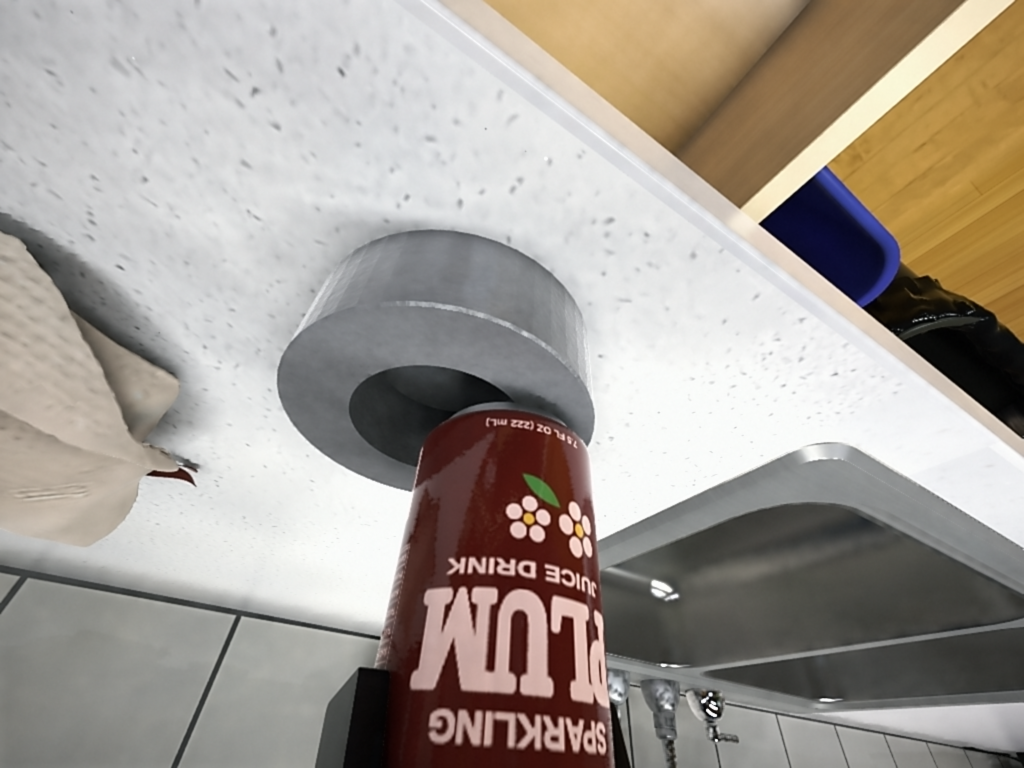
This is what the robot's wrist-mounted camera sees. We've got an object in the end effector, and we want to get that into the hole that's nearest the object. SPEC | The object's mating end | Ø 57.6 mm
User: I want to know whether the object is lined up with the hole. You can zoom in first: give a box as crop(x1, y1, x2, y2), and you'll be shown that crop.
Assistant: crop(180, 178, 770, 768)
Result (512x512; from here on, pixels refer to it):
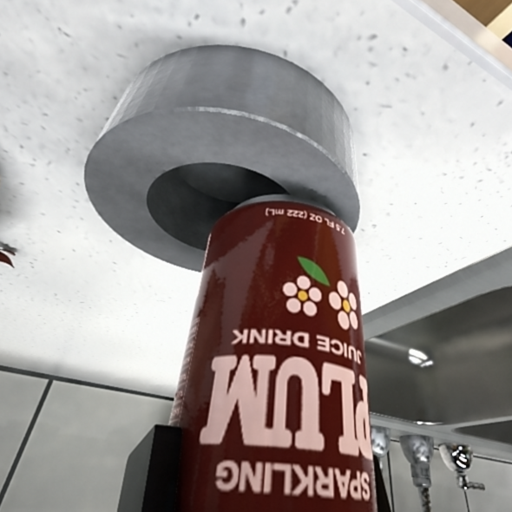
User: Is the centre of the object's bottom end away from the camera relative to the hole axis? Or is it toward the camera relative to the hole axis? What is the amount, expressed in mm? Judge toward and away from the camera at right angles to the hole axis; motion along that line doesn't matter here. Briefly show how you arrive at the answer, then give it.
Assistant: Leading end at (283, 228), hole at (224, 215)
Gap along the axis ≈ 1.6 mm
Pushed straight in, it lands at (284, 224)
Its miss has a component of 1.1 px away from the camera
Scale that way ≈ 1.41 px/mm
Offset = 1.1 / 1.41 = 0.8 mm
So: Away, 0.8 mm
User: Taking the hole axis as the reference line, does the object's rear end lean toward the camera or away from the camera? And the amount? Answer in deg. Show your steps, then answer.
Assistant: If it were straight, the object would be seen about 56° from end-on
It's seen about 57° from end-on
Its rear end leans 57 - 56 = 1° away from the camera, so its leading end points toward the camera
So: Away, 1 deg
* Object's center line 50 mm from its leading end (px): (274, 359)
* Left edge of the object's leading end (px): (226, 220)
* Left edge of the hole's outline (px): (147, 205)
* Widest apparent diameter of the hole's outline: 156 px
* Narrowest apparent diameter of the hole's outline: 90 px
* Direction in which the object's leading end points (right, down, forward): [0.05, -0.76, 0.64]
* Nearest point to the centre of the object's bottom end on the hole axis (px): (223, 219)
